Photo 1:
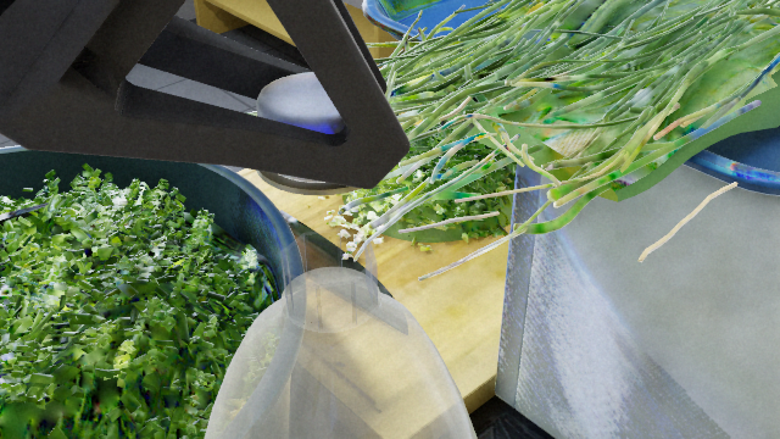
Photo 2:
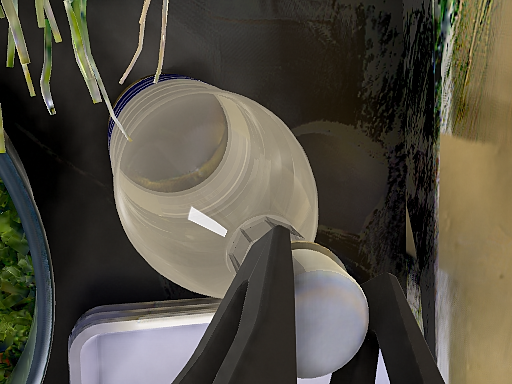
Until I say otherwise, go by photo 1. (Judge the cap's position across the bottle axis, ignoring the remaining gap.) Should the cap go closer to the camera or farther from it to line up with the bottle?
Closer
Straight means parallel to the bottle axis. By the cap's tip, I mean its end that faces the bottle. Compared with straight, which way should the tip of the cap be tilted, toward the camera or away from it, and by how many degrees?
Away from the camera, 4°
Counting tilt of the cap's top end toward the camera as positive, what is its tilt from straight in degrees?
-4°
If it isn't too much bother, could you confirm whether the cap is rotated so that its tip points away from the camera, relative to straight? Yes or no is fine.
No
